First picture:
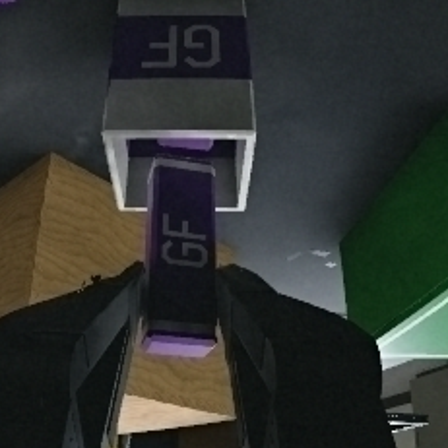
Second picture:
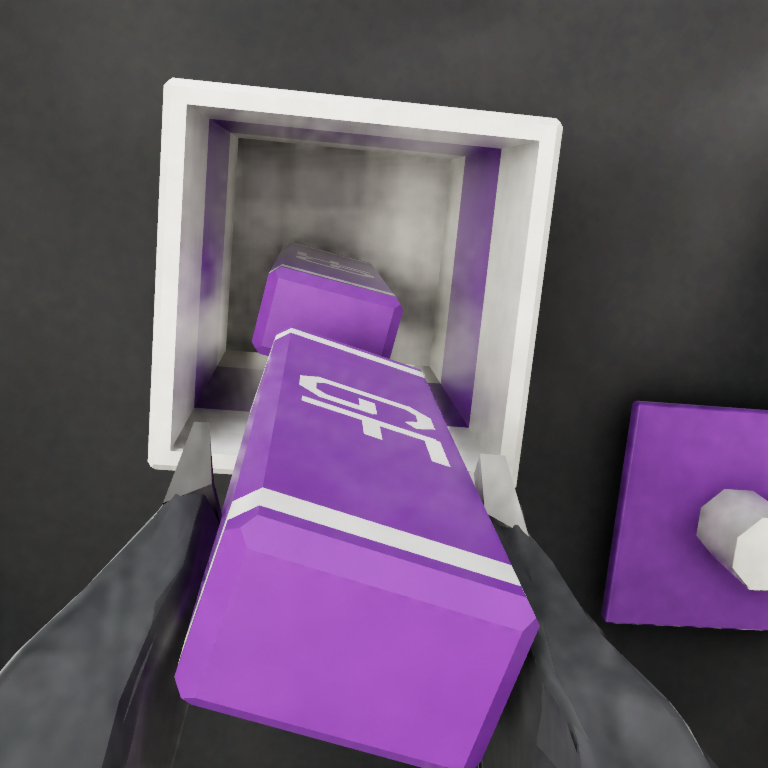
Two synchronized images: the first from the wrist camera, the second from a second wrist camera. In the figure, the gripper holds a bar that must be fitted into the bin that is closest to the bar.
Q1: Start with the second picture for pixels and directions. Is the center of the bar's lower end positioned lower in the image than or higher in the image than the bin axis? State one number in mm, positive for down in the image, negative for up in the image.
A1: 11.5
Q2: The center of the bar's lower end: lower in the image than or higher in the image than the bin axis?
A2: Lower
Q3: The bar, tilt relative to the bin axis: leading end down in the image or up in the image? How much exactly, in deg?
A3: 2° up
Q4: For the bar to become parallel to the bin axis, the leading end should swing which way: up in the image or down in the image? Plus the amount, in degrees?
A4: 2° down
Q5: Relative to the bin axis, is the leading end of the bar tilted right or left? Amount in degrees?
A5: 0°
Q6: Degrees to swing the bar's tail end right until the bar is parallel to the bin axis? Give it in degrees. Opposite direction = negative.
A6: 0
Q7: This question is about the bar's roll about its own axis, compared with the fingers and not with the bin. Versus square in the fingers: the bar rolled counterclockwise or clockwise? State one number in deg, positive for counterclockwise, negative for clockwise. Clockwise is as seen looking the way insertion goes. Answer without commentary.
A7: -14
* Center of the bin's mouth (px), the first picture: (180, 176)
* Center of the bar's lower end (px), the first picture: (181, 165)
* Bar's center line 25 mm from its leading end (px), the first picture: (180, 230)
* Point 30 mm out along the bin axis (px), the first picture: (178, 251)
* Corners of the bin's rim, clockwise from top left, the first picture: (110, 138), (247, 138), (237, 208), (124, 207)
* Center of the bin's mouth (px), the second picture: (351, 299)
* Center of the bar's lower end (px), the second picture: (339, 392)
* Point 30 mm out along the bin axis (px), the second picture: (362, 336)
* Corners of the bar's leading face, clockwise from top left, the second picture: (280, 319), (430, 370), (395, 462), (248, 414)
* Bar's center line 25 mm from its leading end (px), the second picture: (344, 454)
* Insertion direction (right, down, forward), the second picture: [-0.07, -0.21, 0.97]
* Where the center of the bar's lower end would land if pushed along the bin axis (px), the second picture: (338, 386)
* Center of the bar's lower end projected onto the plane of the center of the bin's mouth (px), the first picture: (181, 157)
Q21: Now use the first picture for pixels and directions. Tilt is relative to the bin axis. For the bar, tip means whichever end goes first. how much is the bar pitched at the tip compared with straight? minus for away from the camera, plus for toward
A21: -2°
